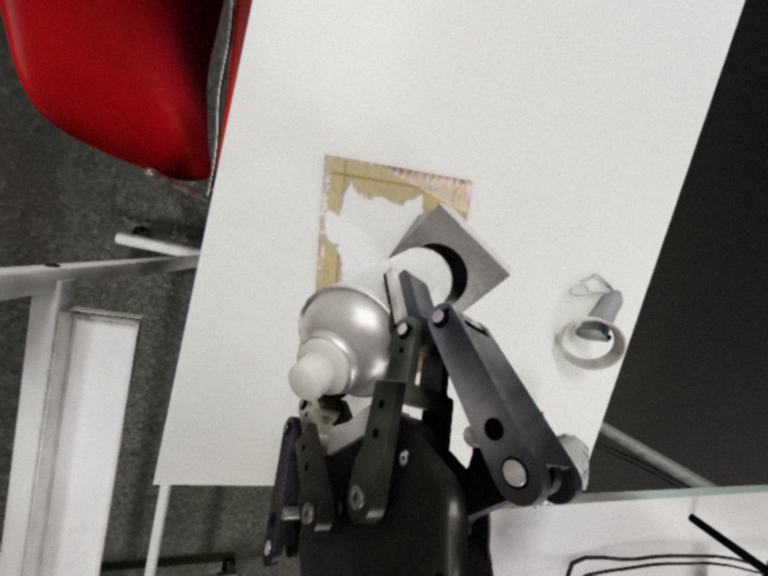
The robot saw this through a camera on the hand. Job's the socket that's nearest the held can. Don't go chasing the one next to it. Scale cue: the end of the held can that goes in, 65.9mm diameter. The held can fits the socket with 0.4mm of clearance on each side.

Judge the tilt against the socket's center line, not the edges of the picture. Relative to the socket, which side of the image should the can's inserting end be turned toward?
Right

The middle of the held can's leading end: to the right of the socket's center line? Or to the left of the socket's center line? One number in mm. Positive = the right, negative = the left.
-12.8

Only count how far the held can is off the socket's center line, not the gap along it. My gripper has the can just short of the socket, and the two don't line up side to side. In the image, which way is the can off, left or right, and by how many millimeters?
Left, 12.8 mm

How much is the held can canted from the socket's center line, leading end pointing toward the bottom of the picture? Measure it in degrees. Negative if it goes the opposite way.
-2

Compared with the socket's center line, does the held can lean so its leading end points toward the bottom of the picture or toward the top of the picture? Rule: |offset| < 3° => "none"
none
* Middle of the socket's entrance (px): [433, 276]
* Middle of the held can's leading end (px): [419, 279]
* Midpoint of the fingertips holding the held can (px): [364, 307]
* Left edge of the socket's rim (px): [402, 273]
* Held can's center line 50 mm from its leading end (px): [403, 293]
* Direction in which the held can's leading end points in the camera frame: [0.38, -0.27, 0.88]
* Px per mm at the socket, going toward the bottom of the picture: 1.0
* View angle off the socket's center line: 19°
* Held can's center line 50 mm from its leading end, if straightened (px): [401, 291]
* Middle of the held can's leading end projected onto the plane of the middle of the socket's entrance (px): [420, 278]
